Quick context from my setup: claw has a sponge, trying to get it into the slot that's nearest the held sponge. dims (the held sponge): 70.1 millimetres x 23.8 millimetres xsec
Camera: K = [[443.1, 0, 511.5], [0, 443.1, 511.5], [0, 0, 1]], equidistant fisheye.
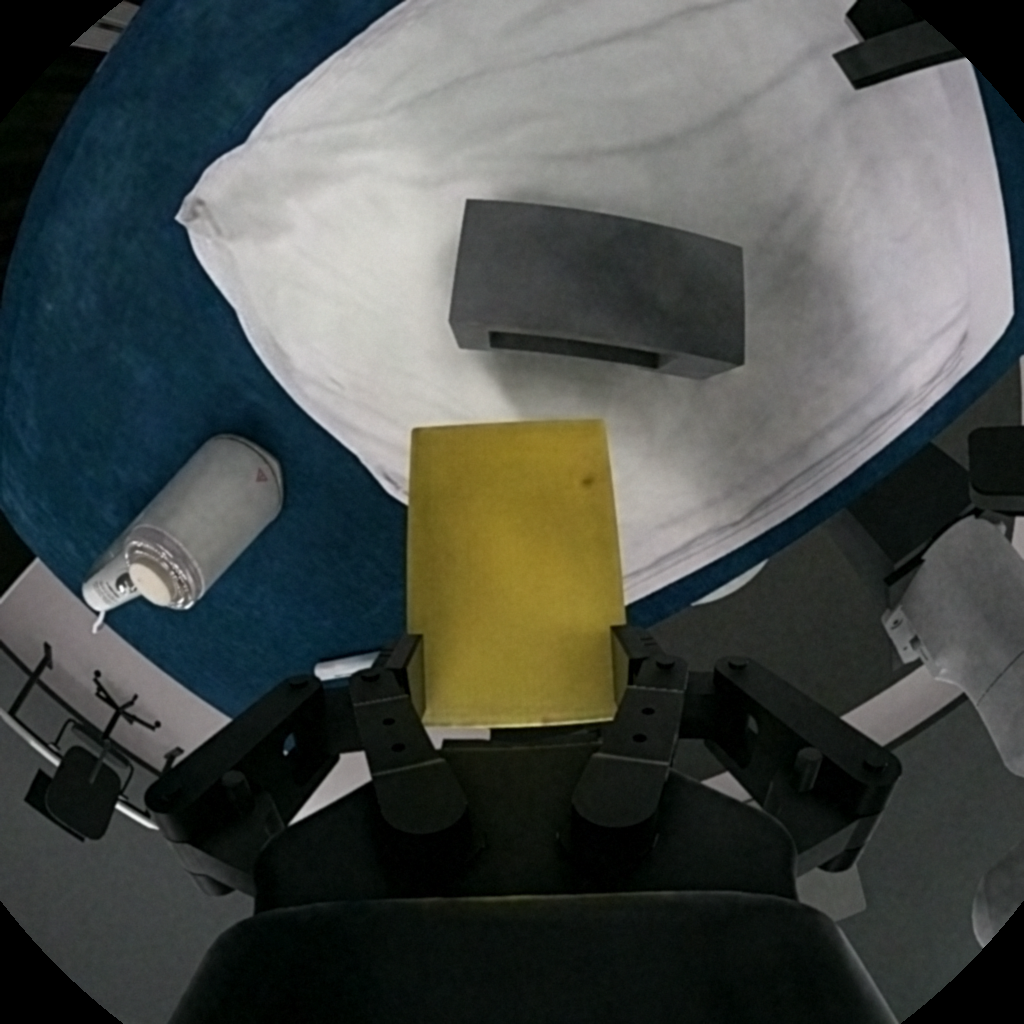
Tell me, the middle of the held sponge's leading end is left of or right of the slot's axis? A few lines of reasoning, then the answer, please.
Leading end at (508, 435), slot at (581, 349)
Gap along the axis ≈ 36.6 mm
Pushed straight in, it lands at (517, 342)
Its miss has a component of 64.4 px left
Scale that way ≈ 2.59 px/mm
Offset = 64.4 / 2.59 = 24.9 mm
So: Left
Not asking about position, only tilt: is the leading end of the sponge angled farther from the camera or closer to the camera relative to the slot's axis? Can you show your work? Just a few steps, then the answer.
If it were straight, the sponge would be seen about 87° from end-on
It's seen about 64° from end-on
Its tail end leans 87 - 64 = 23° closer to the camera, so its leading end points farther from the camera
So: Farther
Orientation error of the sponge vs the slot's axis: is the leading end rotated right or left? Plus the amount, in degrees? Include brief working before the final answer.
Leading end at (508, 435)
50 mm back along its center line: (514, 566)
If it were straight, that would be at (496, 564)
The difference has a component of 20.6 px right
At about 2.71 px/mm, that's 20.6 / 2.71 = 7.6 mm
Its tail end leans asin(7.6 / 50) = 9° that way, so its leading end points left
So: Left, 9°
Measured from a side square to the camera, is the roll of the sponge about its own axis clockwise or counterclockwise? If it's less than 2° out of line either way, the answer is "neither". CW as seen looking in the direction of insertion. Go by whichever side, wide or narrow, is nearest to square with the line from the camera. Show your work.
Across its leading end, its midline runs from (417, 440) to (599, 432)
Square to the camera, that would run from (417, 440) to (599, 432)
So it's rolled about 0°
So: neither
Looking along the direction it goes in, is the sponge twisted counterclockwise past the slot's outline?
Yes.
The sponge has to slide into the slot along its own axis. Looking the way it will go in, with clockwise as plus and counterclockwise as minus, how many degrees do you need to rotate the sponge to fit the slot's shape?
+3°
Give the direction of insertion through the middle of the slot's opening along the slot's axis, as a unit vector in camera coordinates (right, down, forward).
[0.09, -0.99, -0.12]
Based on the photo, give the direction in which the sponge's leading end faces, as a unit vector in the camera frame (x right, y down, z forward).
[-0.04, -0.96, 0.28]
